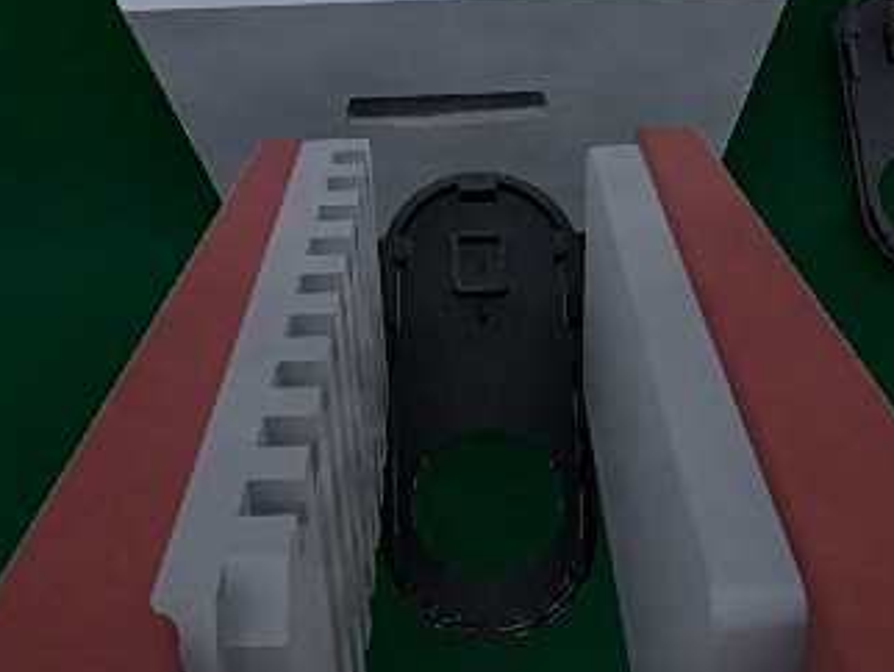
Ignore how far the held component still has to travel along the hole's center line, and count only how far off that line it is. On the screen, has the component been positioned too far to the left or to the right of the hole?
It has been positioned too far to the right.
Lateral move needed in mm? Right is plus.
-2 mm
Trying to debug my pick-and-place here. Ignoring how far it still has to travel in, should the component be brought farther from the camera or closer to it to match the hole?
Farther
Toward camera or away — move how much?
3 mm away from the camera.
